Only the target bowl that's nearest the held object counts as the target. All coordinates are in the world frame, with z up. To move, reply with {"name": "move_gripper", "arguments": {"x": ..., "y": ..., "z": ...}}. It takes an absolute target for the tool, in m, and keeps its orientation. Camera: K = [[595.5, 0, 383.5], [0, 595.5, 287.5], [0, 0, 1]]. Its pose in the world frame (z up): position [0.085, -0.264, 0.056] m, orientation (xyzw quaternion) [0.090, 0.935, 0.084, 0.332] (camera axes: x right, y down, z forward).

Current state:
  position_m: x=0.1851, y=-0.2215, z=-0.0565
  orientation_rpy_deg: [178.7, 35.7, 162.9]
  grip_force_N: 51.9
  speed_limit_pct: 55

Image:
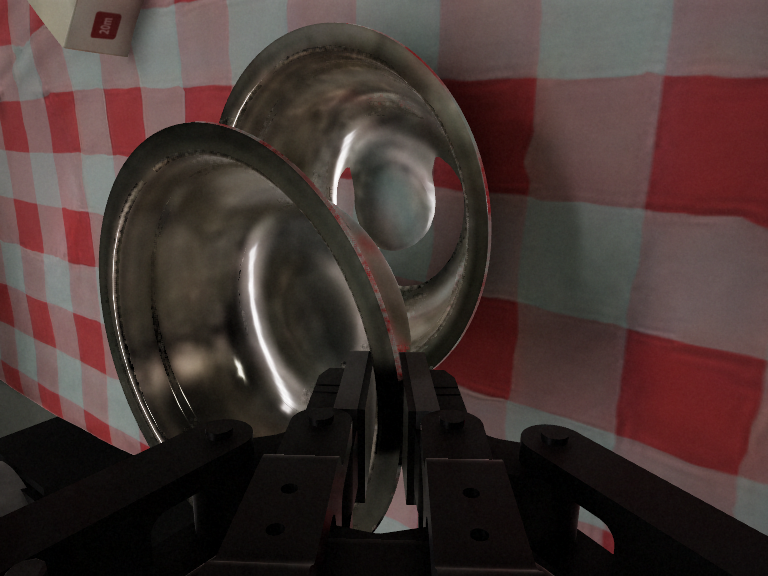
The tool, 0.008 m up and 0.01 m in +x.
{"name": "move_gripper", "arguments": {"x": 0.1951, "y": -0.2215, "z": -0.0485}}
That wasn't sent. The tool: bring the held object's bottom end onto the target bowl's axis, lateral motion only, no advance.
{"name": "move_gripper", "arguments": {"x": 0.1857, "y": -0.2551, "z": -0.0565}}
